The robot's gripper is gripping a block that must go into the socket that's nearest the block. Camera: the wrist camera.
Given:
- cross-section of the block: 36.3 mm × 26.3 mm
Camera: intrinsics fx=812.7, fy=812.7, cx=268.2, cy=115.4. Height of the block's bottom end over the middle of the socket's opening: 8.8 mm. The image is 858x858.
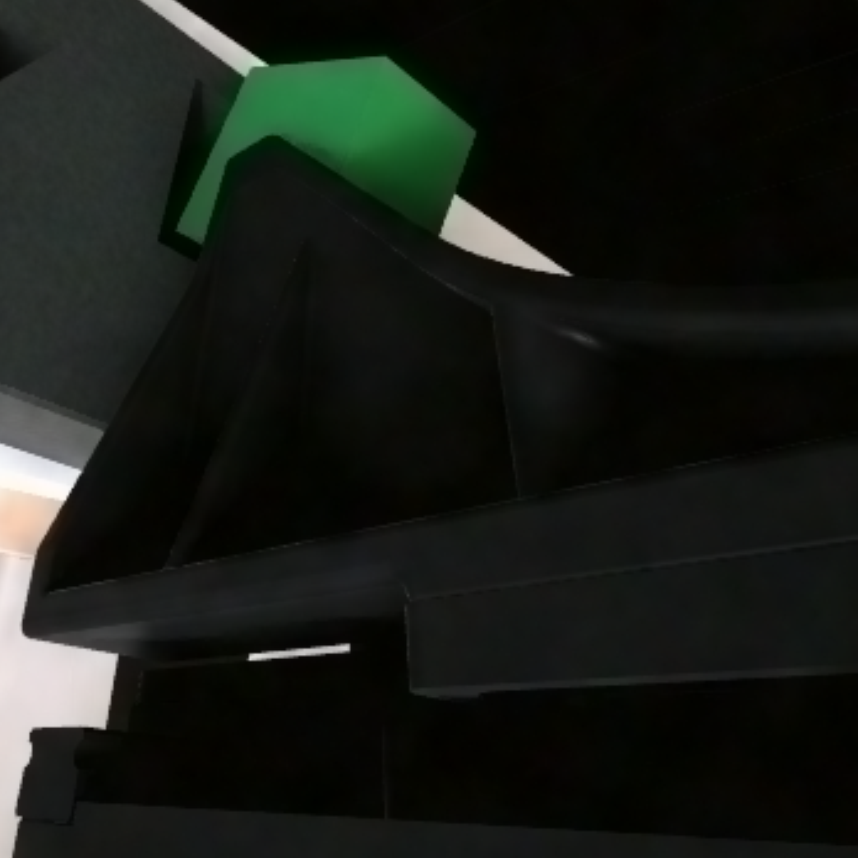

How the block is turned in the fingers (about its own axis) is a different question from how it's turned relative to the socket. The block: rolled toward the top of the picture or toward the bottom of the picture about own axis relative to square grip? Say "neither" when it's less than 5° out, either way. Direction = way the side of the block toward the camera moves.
neither
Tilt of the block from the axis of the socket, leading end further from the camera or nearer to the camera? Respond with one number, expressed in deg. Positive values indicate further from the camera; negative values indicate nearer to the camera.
17
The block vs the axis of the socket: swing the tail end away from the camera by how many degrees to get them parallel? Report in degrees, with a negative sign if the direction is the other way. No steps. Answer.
17
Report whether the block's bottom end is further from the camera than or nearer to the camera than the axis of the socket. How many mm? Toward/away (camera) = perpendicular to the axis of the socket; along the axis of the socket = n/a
Further, 0.1 mm
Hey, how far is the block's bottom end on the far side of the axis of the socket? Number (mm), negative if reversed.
0.1
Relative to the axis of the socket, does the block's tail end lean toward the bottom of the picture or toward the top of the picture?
Down
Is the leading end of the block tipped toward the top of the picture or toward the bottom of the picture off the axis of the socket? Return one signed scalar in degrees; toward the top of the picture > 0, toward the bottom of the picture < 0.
16
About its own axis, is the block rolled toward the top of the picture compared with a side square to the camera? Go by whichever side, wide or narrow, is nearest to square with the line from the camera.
Yes
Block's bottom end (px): (261, 176)
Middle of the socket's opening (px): (231, 187)
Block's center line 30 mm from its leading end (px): (361, 186)
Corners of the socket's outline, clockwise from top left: (196, 77), (290, 144), (268, 301), (157, 241)
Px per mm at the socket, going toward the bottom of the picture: 4.7
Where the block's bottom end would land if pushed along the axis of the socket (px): (232, 188)
